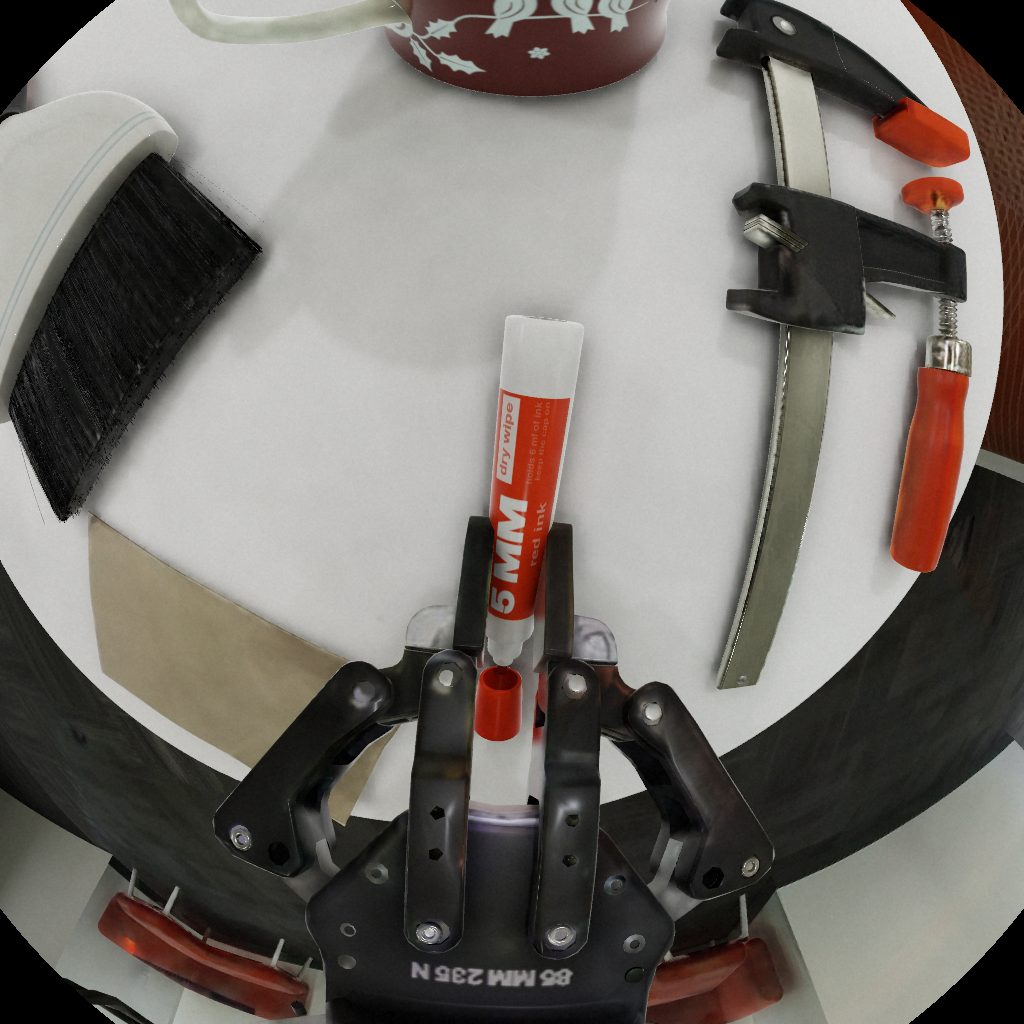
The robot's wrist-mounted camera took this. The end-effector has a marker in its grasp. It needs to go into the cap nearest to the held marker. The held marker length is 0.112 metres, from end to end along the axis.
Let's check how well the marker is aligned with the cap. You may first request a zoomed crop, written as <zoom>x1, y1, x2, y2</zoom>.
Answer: <zoom>450, 580, 570, 700</zoom>
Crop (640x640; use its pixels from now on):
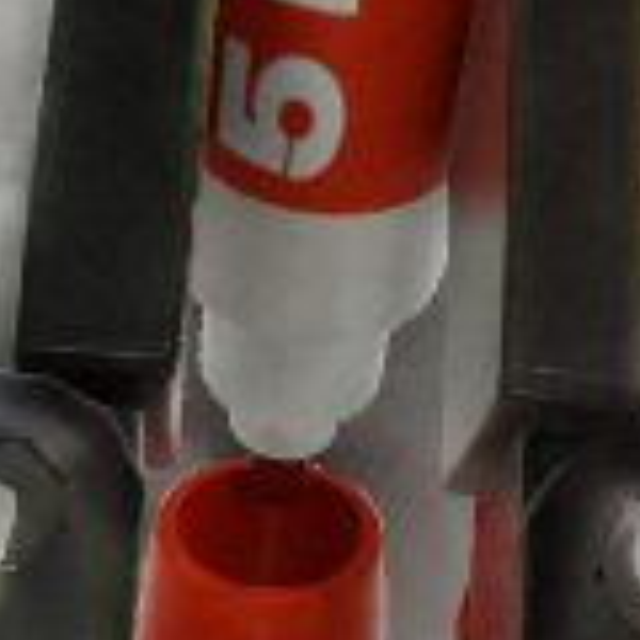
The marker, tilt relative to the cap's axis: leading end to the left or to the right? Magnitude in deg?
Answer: 2° left
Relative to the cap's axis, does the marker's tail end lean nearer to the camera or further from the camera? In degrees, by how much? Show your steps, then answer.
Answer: Leading end at (274, 490)
30 mm back along its center line: (320, 139)
If it were straight, that would be at (308, 98)
The difference has a component of 35.7 px nearer to the camera
At about 9.05 px/mm, that's 35.7 / 9.05 = 3.9 mm
Its tail end leans asin(3.9 / 30) = 7° that way, so its leading end points further from the camera
So: 7° nearer
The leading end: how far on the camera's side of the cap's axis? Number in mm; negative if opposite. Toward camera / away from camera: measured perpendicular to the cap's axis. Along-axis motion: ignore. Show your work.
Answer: Leading end at (274, 490), cap at (269, 526)
Gap along the axis ≈ 1.7 mm
Pushed straight in, it lands at (273, 509)
Its miss has a component of 17.2 px further from the camera
Scale that way ≈ 9.98 px/mm
Offset = 17.2 / 9.98 = 1.7 mm
So: -1.7
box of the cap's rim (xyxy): [176, 468, 362, 589]
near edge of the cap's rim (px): (264, 588)
